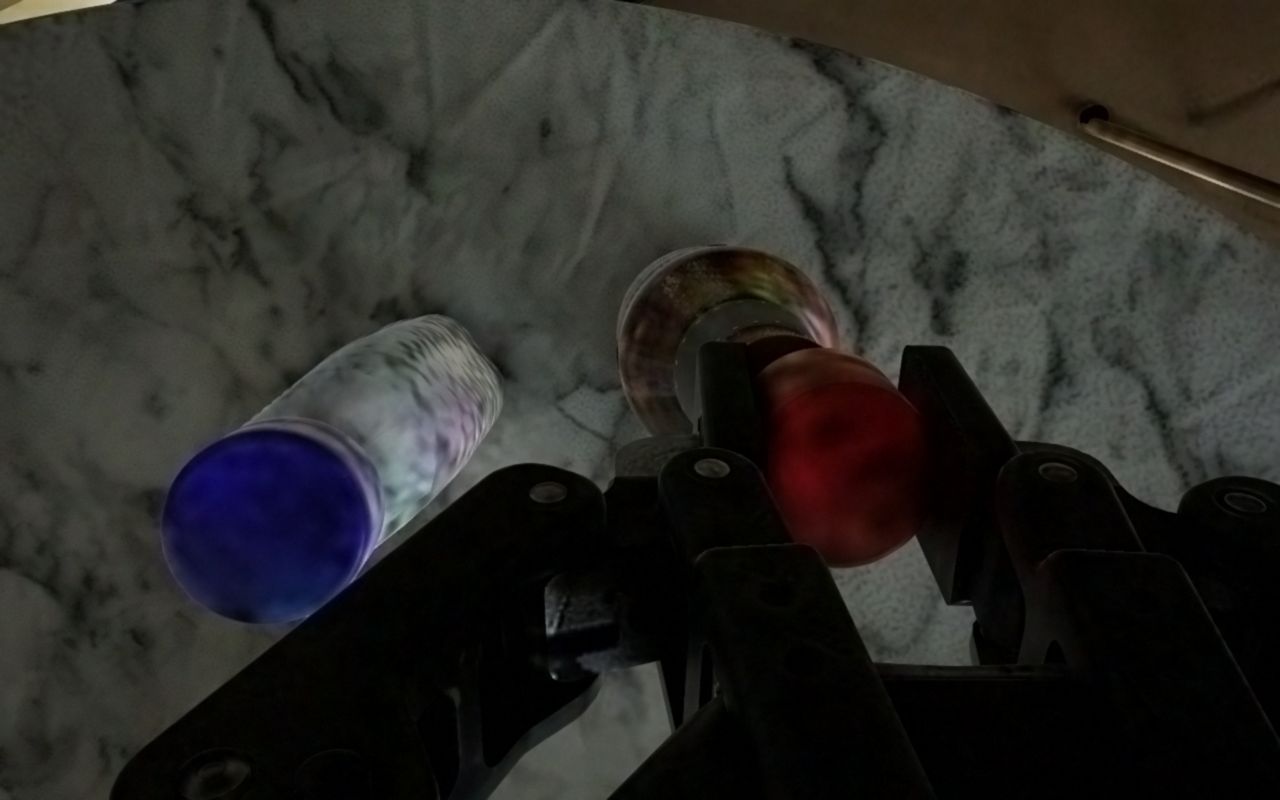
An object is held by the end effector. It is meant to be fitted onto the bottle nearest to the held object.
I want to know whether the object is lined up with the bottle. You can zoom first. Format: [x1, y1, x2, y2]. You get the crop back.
[690, 250, 1020, 580]
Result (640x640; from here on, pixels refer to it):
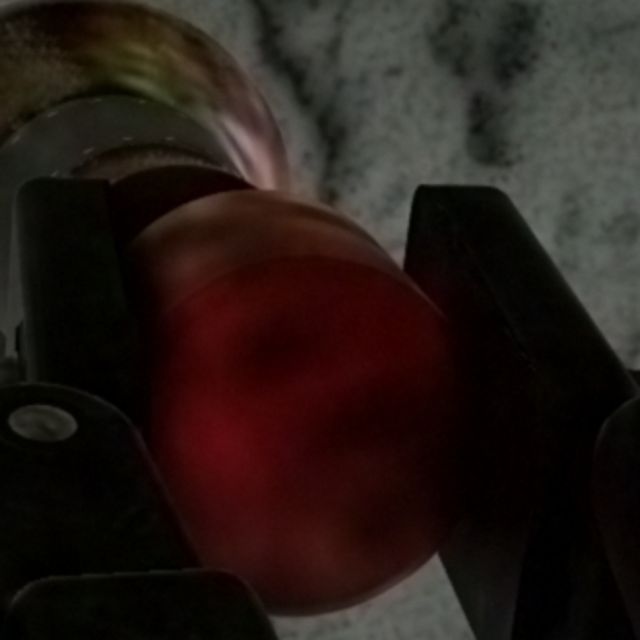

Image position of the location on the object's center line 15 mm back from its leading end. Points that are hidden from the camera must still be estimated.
(287, 410)

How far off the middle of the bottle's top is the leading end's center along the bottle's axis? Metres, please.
Can't tell exactly when looking along the axis: probably 0.000 to 0.009 m. A look from the side would help.

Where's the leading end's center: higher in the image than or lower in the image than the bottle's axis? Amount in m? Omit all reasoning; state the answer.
0.004 m lower

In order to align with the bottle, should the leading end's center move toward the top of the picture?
yes

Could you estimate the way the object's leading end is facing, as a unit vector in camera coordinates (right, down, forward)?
[-0.03, -0.23, 0.97]

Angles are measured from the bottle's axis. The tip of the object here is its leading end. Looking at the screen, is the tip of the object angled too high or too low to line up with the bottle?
Too high

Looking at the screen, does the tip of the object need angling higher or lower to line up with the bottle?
Lower

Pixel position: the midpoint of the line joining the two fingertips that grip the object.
(241, 288)

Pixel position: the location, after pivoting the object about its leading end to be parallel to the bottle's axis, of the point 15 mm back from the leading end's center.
(286, 388)

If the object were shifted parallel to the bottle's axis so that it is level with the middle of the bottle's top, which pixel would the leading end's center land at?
(240, 348)

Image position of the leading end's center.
(247, 354)

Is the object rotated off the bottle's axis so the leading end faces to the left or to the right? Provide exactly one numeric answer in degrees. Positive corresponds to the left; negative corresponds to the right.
0

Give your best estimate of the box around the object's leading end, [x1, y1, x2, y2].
[81, 188, 413, 514]

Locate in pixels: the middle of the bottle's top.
(179, 301)

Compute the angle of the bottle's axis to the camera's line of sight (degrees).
11
